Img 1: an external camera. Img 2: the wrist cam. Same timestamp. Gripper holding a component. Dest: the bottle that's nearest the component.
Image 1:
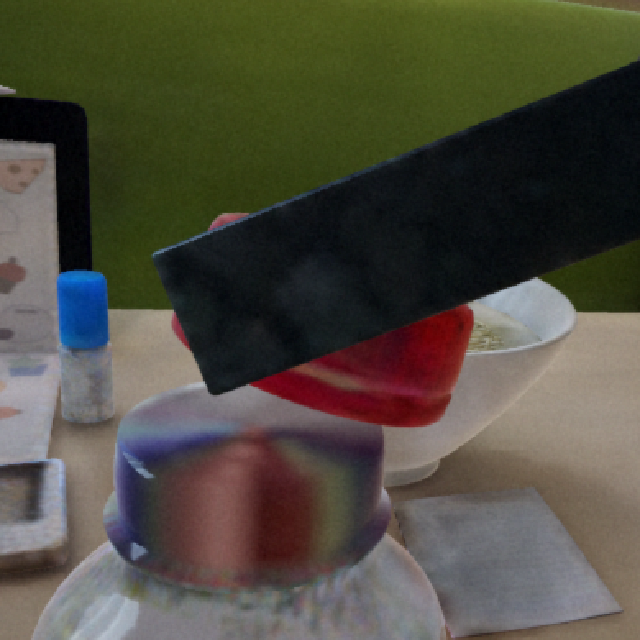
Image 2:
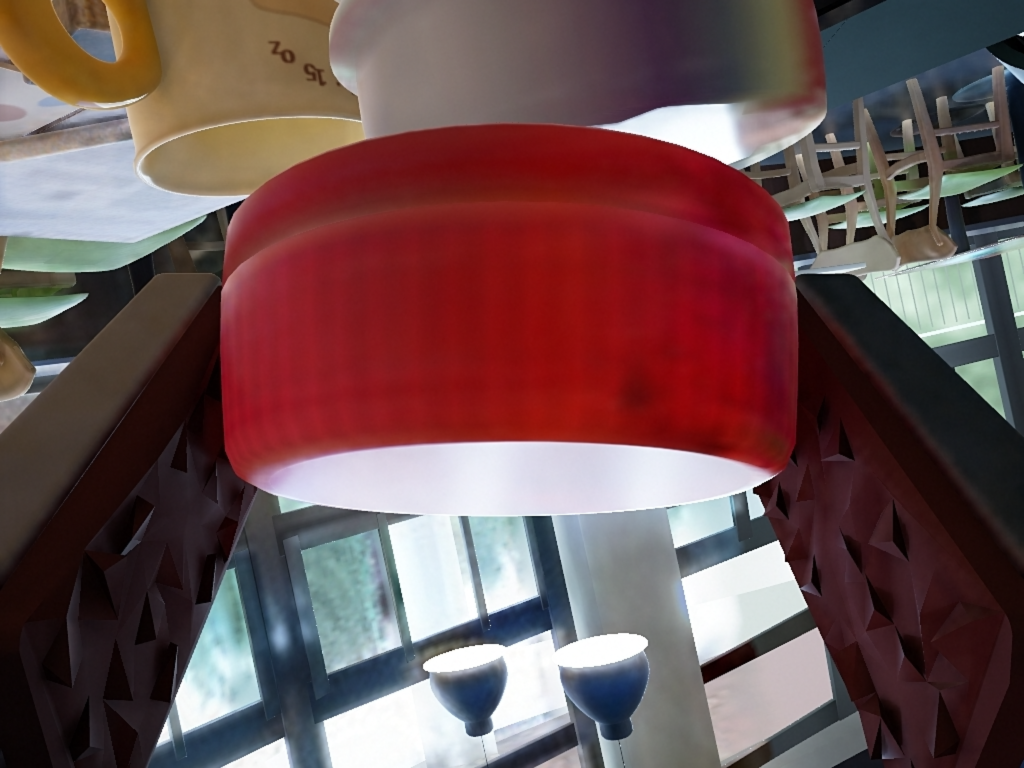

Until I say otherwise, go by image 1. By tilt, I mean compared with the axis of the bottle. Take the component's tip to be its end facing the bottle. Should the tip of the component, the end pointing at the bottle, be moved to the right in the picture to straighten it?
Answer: Yes
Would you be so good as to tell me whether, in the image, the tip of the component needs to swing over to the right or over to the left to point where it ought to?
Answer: It needs to swing 17° over to the right.
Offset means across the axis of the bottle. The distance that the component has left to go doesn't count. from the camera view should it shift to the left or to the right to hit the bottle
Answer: to the left
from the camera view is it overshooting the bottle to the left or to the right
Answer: to the right
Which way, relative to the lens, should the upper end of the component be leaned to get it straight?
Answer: Toward the lens
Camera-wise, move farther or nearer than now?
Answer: Nearer
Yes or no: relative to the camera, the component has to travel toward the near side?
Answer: Yes
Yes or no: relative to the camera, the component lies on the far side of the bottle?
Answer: Yes
